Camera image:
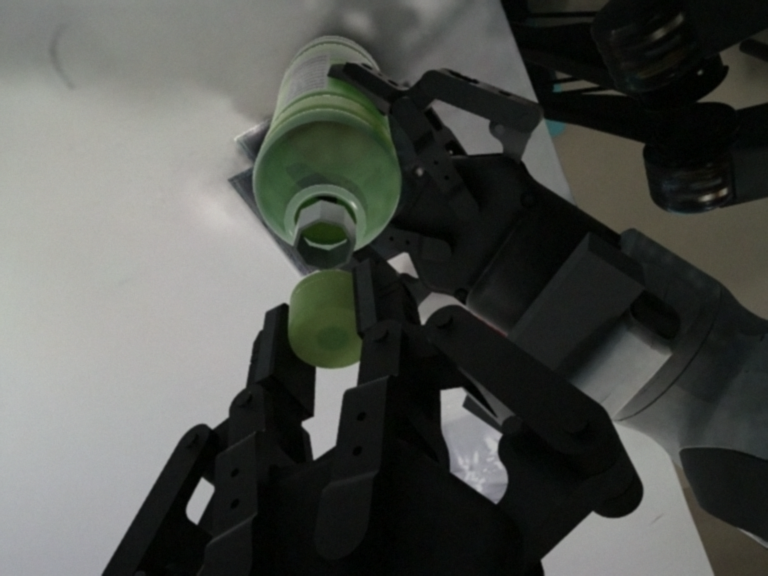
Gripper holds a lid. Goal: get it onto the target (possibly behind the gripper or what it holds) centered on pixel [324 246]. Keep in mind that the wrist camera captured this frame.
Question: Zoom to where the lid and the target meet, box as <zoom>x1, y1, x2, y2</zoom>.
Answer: <zoom>230, 170, 420, 360</zoom>
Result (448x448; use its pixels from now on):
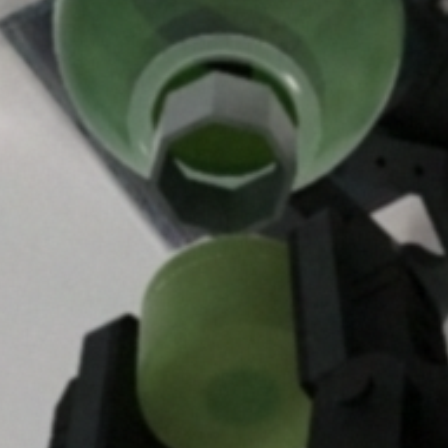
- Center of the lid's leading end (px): [241, 317]
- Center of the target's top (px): [222, 180]
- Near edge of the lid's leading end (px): [245, 235]
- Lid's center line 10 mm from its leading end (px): [241, 360]
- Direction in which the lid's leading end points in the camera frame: [-0.08, -0.59, 0.80]
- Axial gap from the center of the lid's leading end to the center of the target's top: 27.2 mm
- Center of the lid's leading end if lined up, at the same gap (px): [216, 276]
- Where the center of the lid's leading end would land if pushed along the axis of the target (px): [244, 218]
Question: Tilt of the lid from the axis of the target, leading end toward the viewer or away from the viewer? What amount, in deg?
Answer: 1° toward
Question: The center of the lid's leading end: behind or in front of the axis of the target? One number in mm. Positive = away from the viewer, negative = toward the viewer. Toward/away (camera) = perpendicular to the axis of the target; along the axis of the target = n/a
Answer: 7.0
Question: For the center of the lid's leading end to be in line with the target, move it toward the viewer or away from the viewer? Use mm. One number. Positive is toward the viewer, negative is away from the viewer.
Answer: 7.0
